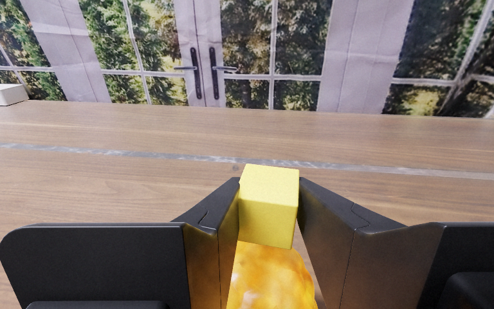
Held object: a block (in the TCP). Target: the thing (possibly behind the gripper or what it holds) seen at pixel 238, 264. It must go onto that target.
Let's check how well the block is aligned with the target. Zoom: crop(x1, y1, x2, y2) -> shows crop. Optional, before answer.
crop(190, 149, 350, 309)
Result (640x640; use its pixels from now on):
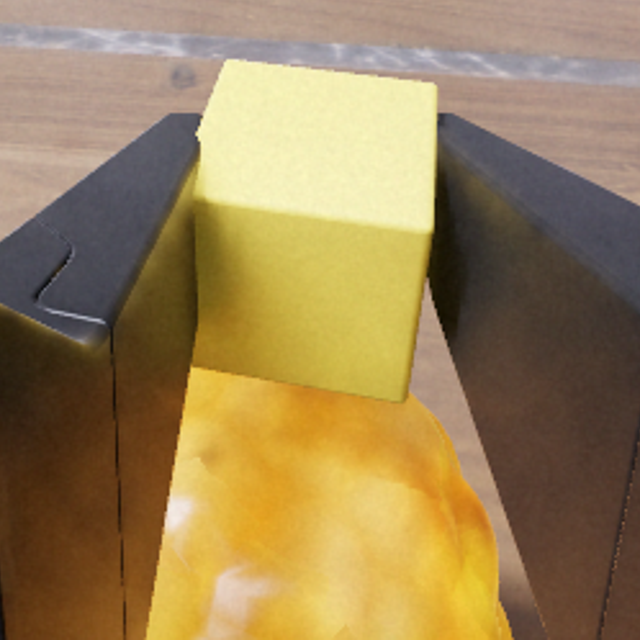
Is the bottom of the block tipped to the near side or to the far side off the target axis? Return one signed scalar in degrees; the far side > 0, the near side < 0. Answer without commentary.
+1
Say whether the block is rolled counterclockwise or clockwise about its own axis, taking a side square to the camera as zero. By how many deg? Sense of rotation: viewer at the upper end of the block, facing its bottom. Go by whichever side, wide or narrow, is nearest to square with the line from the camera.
Clockwise, 5°
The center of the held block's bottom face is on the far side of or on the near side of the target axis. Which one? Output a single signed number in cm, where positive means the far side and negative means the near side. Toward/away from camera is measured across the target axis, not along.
+1.31
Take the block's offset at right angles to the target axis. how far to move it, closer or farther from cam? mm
closer, 13.1 mm
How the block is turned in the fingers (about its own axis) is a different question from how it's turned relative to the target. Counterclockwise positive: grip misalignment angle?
-12°
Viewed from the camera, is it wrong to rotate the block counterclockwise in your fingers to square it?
No
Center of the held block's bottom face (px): (305, 301)
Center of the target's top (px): (194, 462)
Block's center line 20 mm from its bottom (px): (314, 166)
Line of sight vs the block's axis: 44°
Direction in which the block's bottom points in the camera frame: [-0.01, 0.86, 0.50]
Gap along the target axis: 1.13 cm
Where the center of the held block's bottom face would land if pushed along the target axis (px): (302, 368)
